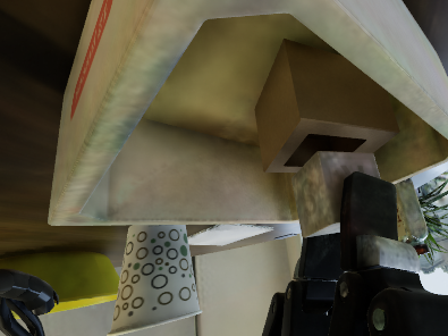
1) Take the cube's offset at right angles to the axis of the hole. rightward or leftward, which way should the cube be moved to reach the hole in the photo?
leftward

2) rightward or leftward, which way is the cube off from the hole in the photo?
rightward

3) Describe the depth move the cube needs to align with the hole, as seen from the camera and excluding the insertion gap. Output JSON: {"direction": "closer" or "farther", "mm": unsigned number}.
{"direction": "farther", "mm": 3.7}

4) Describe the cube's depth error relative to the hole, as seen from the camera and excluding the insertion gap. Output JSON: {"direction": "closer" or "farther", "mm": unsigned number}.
{"direction": "closer", "mm": 3.7}

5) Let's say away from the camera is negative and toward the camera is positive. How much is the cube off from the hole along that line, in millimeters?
+3.7 mm
